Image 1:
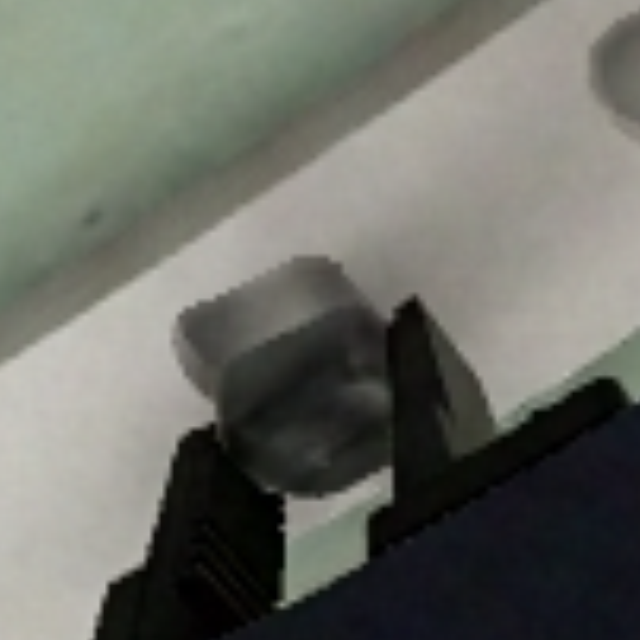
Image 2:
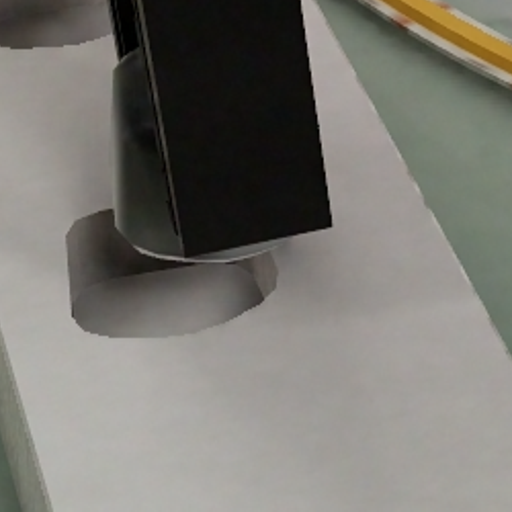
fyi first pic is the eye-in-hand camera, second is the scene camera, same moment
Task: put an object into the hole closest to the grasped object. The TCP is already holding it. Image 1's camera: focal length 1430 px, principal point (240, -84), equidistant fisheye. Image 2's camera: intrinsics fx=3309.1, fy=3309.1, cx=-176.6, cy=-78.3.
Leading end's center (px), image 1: (314, 373)
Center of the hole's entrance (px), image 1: (277, 342)
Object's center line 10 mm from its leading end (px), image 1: (322, 419)
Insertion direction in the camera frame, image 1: [0.03, -0.24, 0.97]
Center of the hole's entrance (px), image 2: (165, 266)
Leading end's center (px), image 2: (201, 211)
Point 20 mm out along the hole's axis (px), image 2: (150, 105)
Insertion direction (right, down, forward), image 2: [0.12, 0.90, 0.42]
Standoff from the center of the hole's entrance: 4.6 mm
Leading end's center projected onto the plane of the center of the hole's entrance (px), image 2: (204, 247)
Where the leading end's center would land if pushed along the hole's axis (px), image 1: (313, 356)
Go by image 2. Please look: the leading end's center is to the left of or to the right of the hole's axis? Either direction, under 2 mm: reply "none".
Right
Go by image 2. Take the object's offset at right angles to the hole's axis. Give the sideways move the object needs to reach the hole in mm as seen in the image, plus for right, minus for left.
-4.5 mm
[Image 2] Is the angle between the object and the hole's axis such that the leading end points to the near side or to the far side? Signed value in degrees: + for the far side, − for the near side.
-2
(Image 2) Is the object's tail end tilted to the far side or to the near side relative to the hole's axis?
Far side
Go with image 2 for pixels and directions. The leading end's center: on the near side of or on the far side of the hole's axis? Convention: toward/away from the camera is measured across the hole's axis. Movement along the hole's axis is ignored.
Far side
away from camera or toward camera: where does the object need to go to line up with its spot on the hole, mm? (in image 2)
toward camera, 3.4 mm
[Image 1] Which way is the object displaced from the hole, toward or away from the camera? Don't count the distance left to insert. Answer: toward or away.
away
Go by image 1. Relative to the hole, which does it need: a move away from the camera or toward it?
toward
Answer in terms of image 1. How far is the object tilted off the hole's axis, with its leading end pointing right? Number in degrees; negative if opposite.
-5
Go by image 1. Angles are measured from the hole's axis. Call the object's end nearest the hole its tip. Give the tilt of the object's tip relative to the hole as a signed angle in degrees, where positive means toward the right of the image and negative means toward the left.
-5°
